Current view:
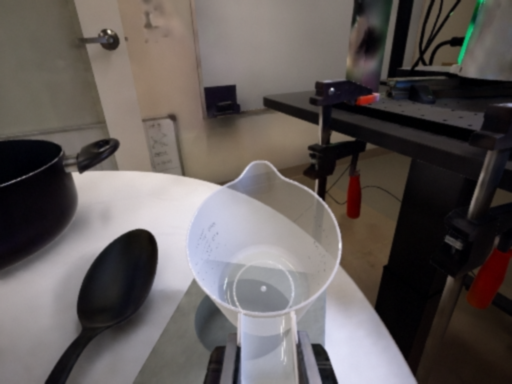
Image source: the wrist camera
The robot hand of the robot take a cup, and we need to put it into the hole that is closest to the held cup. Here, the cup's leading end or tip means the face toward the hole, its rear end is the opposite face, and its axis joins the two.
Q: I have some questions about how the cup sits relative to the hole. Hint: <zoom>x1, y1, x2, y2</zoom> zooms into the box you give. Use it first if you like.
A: <zoom>130, 84, 430, 384</zoom>
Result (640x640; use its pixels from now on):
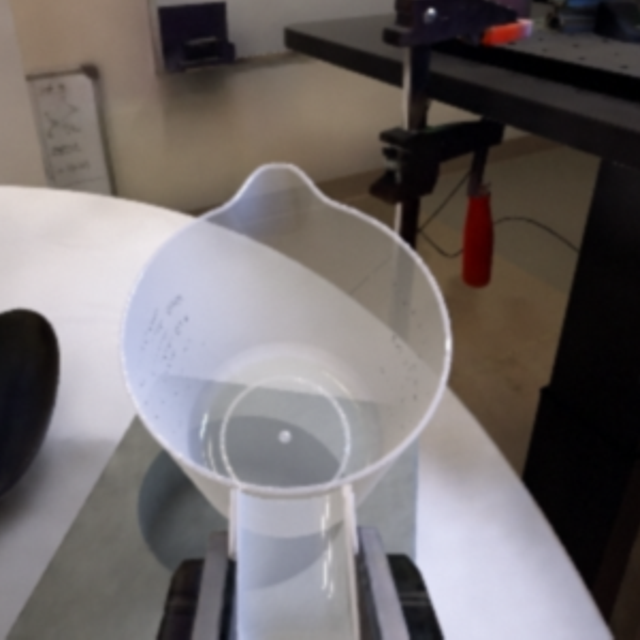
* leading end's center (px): (285, 437)
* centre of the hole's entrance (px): (242, 489)
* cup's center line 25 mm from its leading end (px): (284, 411)
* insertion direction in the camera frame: [0.03, 0.89, 0.45]
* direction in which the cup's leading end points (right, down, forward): [0.02, 0.61, 0.79]
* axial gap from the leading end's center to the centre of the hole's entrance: 16 mm
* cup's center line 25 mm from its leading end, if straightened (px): (283, 383)
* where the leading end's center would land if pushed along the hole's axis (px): (285, 470)
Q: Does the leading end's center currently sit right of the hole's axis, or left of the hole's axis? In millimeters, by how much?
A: 16 mm right
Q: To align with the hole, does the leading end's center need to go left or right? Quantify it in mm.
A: 16 mm left
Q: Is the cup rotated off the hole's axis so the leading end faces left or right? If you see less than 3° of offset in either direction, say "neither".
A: neither
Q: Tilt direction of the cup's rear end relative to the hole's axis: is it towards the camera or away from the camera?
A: towards
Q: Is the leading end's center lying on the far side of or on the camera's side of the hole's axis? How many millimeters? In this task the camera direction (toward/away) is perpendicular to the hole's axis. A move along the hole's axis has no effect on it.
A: 8 mm to the far side
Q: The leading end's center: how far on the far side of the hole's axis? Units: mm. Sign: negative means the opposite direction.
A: +8
